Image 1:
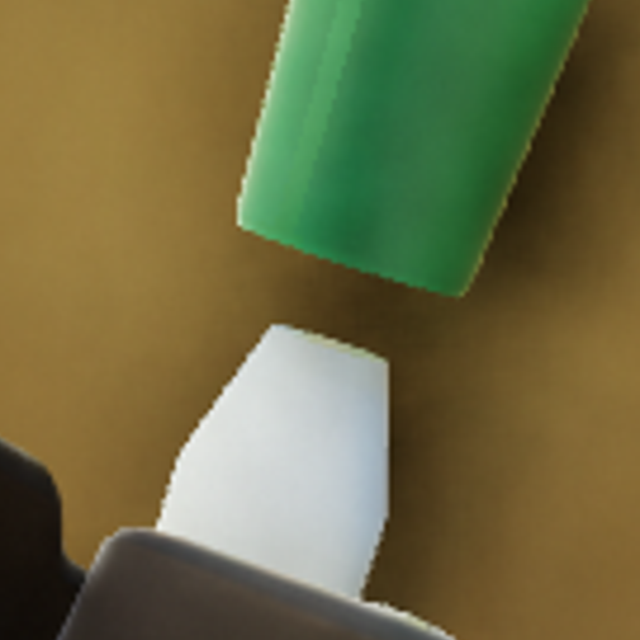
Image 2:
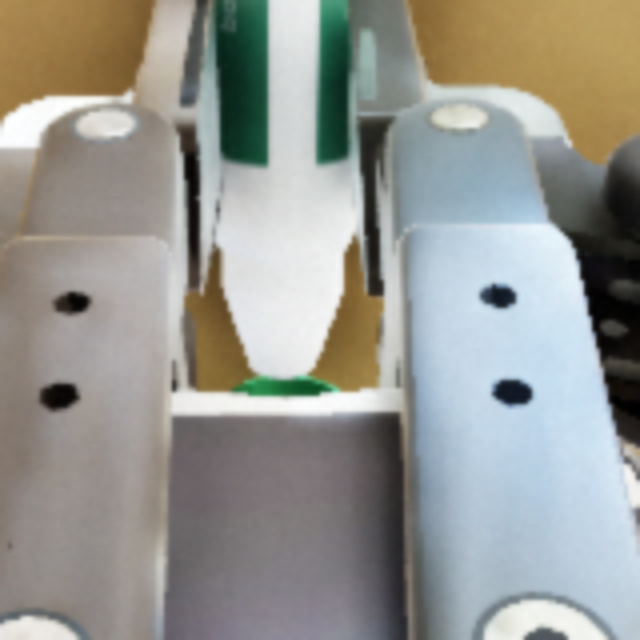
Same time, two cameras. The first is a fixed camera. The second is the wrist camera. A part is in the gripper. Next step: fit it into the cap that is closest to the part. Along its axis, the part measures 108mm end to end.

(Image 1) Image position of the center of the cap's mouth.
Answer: (349, 260)
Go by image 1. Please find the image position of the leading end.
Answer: (329, 343)
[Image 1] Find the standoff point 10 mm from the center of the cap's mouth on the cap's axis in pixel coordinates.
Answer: (301, 401)
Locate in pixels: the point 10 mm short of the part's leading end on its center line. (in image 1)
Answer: (283, 485)
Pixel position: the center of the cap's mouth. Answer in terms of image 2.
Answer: (286, 405)
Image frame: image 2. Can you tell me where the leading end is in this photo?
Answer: (282, 363)
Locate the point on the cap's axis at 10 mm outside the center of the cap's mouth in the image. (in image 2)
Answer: (286, 332)
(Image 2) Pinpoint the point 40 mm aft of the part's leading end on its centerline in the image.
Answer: (284, 46)
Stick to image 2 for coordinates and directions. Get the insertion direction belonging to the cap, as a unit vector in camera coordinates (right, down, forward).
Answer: [0.00, 0.95, 0.32]
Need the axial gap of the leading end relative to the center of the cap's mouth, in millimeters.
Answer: 5.7 mm
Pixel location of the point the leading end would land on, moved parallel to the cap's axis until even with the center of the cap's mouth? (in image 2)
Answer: (282, 404)
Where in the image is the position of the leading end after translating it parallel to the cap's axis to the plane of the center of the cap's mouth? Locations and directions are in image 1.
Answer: (357, 262)
